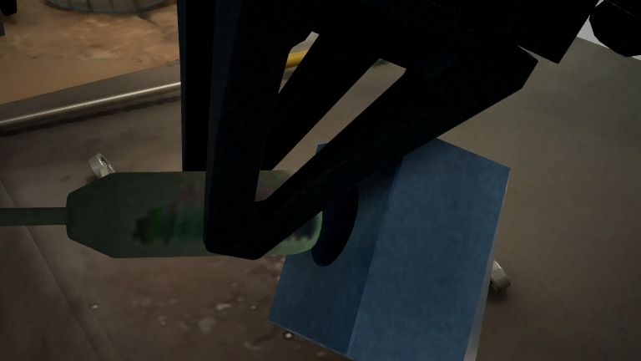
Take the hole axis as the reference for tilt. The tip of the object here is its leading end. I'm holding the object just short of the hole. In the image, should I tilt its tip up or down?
Down
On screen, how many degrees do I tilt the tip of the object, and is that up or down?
17.6°, down
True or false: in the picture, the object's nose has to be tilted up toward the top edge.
False
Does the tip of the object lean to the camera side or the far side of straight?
It leans to the far side, by 3.3°.
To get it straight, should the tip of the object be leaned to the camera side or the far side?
Lean it 3.3° to the camera side.
